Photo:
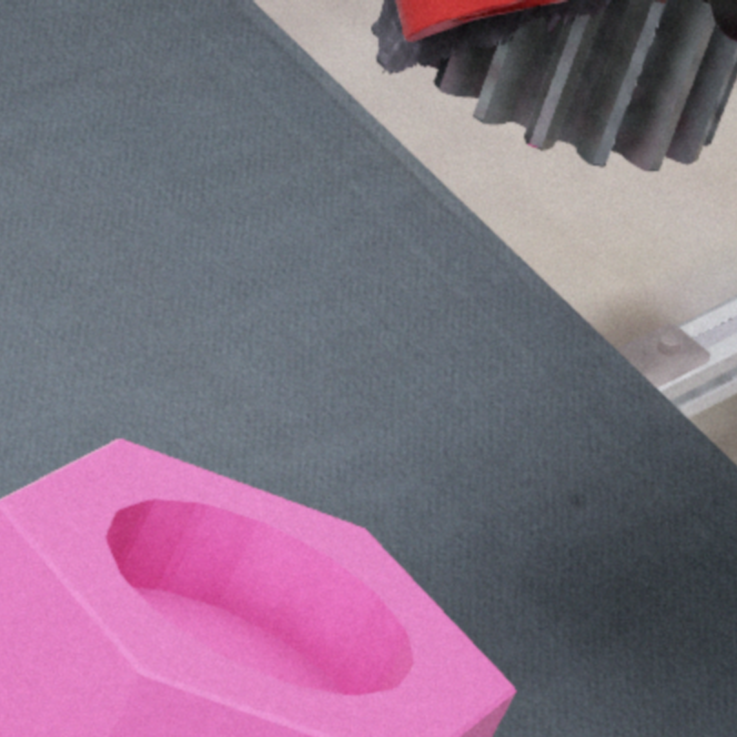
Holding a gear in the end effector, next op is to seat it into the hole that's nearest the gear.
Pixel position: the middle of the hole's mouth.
(261, 594)
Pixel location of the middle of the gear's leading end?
(563, 94)
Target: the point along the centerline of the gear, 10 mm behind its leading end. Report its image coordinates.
(587, 30)
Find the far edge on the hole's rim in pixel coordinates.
(292, 535)
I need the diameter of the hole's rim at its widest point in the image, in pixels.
334 px
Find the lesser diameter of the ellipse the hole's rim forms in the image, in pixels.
137 px
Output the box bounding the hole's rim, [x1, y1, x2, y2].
[107, 500, 413, 694]
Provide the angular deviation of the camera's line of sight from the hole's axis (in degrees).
66°
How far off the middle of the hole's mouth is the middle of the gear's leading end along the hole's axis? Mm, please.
77 mm
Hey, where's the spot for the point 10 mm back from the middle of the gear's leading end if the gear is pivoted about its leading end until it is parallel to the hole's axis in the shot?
(596, 31)
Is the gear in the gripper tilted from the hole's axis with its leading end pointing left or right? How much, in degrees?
right, 6°
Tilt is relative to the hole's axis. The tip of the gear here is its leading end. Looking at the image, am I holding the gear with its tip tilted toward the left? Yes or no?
No
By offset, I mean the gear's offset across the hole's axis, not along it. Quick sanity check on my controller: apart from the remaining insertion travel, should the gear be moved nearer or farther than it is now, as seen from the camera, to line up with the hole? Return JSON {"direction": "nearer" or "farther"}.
{"direction": "nearer"}
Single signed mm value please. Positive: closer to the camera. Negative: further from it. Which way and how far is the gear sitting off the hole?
-24
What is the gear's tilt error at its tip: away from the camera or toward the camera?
The tip is off by 6° away from the camera.
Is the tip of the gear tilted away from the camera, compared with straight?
Yes
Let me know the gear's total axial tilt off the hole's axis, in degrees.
9°
